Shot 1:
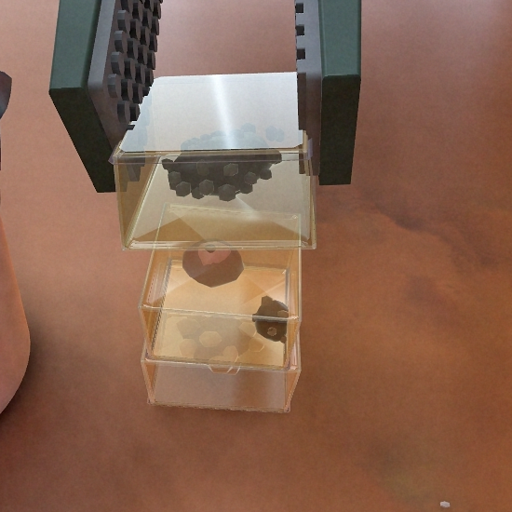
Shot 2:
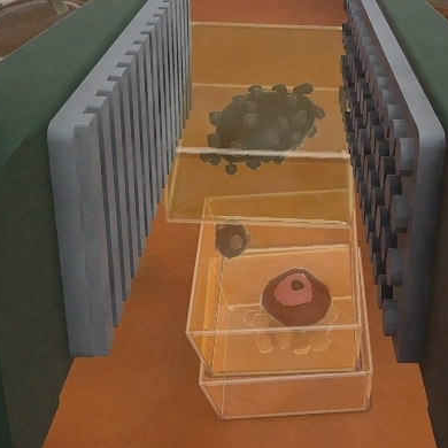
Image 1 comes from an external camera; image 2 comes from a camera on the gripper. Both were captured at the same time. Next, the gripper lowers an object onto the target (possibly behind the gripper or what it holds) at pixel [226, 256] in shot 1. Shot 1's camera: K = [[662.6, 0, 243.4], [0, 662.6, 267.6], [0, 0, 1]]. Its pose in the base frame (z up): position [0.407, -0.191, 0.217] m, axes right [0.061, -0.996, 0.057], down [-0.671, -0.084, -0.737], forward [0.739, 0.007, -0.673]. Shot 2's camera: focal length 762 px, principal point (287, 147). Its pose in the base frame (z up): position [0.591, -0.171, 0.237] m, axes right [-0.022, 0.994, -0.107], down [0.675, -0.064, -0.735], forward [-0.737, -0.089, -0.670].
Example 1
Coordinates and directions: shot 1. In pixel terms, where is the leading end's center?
(227, 197)

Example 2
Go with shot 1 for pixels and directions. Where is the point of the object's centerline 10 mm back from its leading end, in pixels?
(222, 142)

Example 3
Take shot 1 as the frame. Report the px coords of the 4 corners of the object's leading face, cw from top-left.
(158, 155), (314, 151), (316, 251), (120, 253)

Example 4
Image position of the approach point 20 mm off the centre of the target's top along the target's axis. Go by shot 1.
(231, 170)

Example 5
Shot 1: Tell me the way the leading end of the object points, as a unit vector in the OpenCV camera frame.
[0.07, 0.80, 0.60]

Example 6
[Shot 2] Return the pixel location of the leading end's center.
(264, 151)

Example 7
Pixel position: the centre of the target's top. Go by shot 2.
(275, 255)

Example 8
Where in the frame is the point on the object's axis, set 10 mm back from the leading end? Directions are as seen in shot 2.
(263, 109)

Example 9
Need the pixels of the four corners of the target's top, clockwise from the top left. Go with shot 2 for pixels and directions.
(203, 195), (355, 186), (363, 327), (183, 335)

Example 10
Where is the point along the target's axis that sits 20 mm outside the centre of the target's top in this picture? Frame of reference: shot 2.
(261, 176)

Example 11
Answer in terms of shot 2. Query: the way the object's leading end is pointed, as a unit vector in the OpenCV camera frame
[-0.02, 0.67, 0.74]

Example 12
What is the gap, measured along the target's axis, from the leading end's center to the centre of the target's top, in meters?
0.0192

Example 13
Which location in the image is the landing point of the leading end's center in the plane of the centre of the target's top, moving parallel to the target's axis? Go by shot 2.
(277, 226)

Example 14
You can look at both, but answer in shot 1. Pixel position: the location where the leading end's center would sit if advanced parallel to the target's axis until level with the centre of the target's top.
(223, 280)

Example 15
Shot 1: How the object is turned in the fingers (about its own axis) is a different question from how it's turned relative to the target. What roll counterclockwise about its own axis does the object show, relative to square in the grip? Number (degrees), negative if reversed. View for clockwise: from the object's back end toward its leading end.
-1

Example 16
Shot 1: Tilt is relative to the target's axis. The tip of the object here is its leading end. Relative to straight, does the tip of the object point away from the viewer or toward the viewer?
toward

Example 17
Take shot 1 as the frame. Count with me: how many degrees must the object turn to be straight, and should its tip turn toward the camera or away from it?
6 degrees, away from the camera.

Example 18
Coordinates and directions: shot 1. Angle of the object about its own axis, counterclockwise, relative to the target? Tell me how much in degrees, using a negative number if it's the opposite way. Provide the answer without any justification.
-1

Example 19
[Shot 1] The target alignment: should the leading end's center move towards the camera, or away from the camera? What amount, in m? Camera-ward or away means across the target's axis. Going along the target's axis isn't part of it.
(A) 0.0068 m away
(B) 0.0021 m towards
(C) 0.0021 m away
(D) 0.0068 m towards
A

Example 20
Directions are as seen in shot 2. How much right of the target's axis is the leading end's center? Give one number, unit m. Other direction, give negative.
0.0012

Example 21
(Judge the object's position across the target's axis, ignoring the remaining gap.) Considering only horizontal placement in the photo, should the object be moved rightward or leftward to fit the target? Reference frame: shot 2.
It should be moved leftward.

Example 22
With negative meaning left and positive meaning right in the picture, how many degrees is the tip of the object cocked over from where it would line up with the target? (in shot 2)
-6°

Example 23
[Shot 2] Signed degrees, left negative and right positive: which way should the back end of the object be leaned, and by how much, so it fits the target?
-6°
